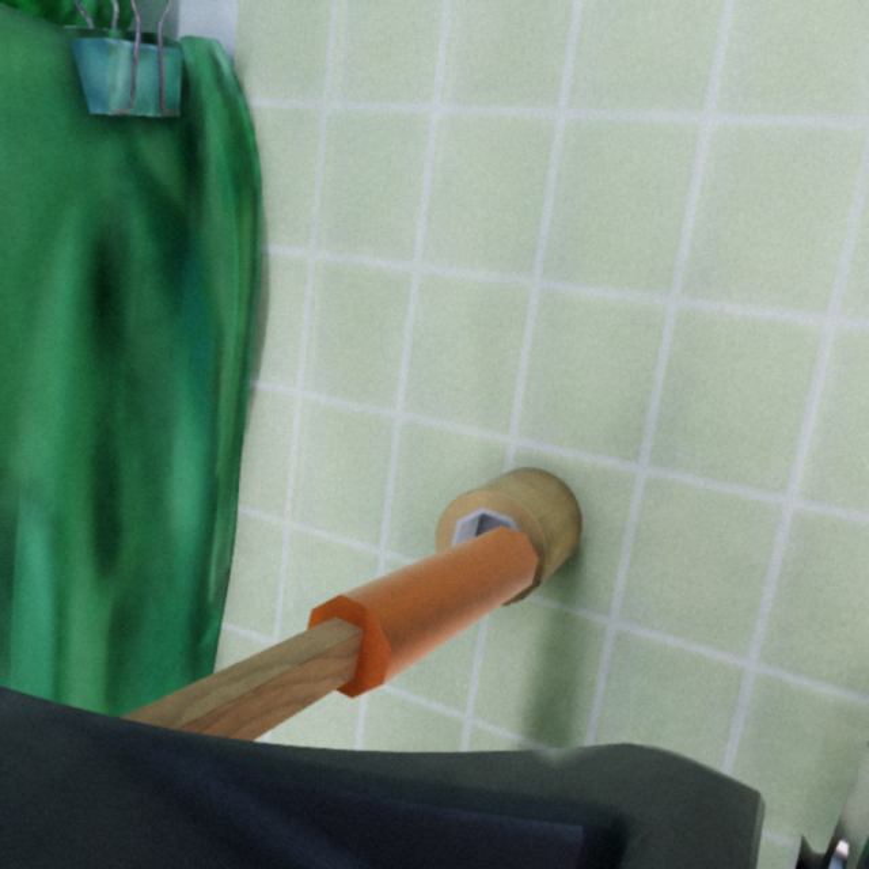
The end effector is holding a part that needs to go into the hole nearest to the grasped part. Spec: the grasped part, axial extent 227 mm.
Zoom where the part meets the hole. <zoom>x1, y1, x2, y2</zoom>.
<zoom>360, 460, 630, 730</zoom>
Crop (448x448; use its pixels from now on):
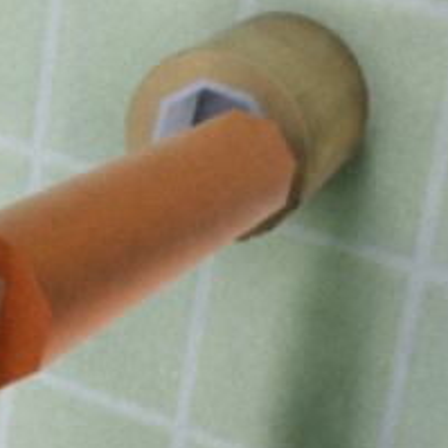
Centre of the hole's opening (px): (213, 146)
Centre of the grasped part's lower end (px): (242, 165)
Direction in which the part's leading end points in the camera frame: [0.44, -0.05, 0.90]
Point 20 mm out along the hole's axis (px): (161, 183)
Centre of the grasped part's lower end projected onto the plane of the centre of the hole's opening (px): (263, 148)
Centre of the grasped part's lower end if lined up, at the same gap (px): (190, 162)
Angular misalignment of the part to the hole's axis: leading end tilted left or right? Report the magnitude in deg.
0 deg
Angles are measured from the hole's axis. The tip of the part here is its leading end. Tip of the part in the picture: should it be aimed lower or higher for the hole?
higher
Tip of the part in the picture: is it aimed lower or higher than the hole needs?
lower
